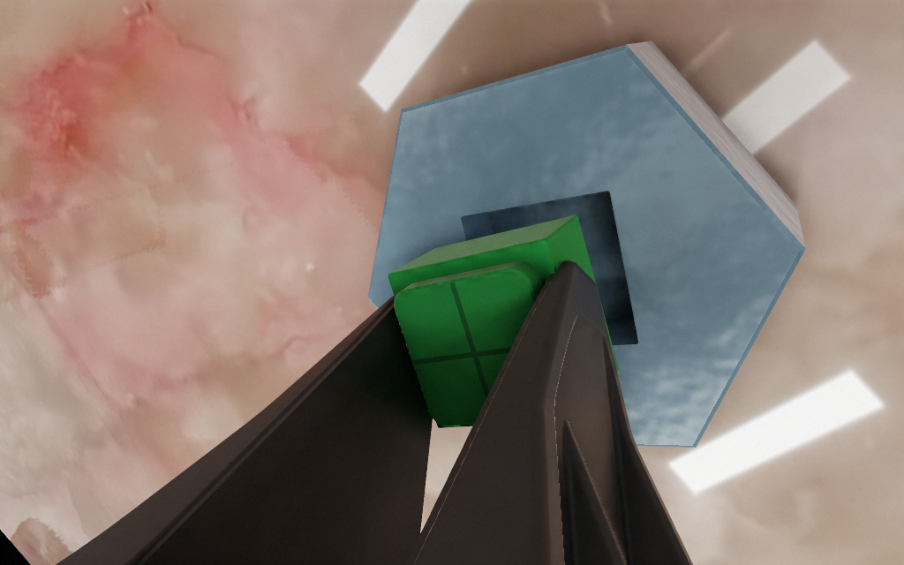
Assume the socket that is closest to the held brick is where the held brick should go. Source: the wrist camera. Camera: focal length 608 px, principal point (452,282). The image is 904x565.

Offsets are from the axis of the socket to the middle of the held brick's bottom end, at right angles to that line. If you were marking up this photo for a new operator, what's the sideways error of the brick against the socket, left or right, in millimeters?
Left, 2 mm
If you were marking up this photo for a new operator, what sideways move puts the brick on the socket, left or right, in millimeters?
Right, 2 mm
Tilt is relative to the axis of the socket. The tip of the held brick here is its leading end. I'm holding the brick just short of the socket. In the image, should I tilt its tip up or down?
Up
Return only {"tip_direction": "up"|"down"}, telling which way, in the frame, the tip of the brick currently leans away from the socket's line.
{"tip_direction": "down"}
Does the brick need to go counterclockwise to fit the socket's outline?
No
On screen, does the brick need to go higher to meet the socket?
Yes
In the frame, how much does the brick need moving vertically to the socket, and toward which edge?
3 mm, toward the top edge
